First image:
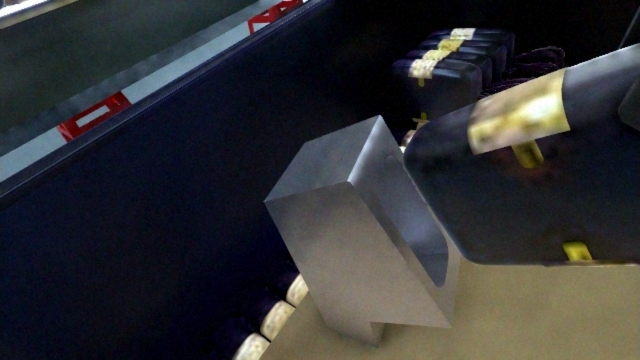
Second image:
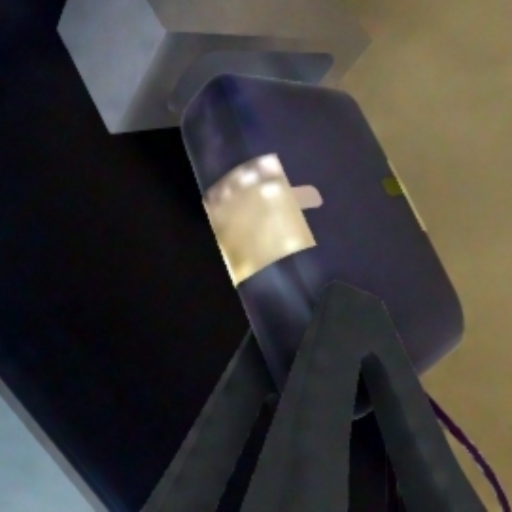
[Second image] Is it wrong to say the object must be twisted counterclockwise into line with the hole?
No
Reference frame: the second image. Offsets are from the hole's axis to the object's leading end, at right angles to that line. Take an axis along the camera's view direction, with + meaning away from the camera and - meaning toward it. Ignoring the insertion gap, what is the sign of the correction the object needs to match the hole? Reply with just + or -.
+
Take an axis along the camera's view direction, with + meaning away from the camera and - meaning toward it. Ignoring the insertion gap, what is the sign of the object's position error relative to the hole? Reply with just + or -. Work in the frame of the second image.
-
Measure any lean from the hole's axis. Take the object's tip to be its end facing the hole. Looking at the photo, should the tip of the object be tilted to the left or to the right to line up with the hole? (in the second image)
To the left.
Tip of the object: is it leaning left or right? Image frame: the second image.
Right.
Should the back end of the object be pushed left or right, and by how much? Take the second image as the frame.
Right, 8.2°
